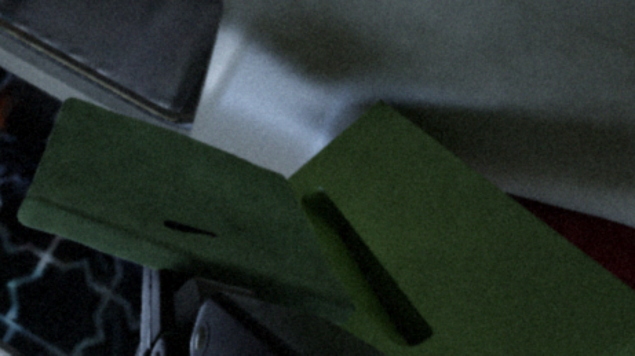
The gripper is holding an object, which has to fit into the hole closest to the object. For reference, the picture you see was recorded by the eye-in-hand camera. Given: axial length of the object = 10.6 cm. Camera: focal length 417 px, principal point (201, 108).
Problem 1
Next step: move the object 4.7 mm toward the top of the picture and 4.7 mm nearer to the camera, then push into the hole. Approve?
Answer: No. Swing the object's rear end 16 degrees toward the top of the picture and 15 degrees nearer to the camera, pivoting on its leading end. Then make that move, and push it straight in.
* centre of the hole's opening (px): (349, 255)
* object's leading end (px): (309, 240)
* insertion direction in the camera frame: [0.67, 0.56, 0.49]
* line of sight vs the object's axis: 55 degrees
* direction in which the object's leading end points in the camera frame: [0.89, 0.36, 0.26]

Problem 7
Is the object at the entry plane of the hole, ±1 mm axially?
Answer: no
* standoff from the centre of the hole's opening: 18.6 mm
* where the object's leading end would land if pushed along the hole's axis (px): (334, 258)
